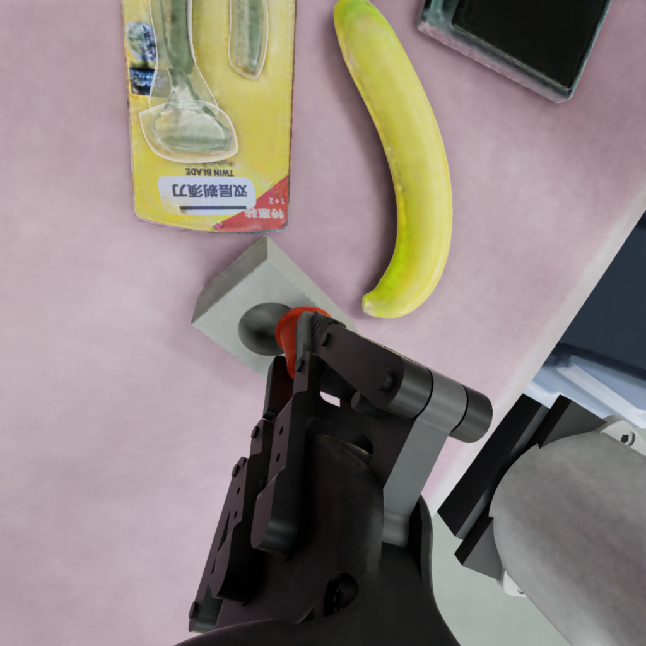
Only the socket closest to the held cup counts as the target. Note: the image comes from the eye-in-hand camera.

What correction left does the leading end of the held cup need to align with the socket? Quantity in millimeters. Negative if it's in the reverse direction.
17.8
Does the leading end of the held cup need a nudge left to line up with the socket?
Yes
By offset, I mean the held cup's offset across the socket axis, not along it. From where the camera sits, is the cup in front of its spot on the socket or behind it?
in front
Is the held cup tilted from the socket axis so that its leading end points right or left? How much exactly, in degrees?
1° right
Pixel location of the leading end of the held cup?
[305, 331]
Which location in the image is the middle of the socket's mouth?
[271, 330]
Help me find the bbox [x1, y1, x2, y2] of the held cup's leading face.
[275, 305, 335, 354]
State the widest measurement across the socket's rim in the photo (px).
66
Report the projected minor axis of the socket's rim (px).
53
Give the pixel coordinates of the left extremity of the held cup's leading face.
[275, 334]
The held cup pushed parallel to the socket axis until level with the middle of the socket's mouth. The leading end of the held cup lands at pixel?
[304, 322]
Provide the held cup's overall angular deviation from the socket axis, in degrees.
1
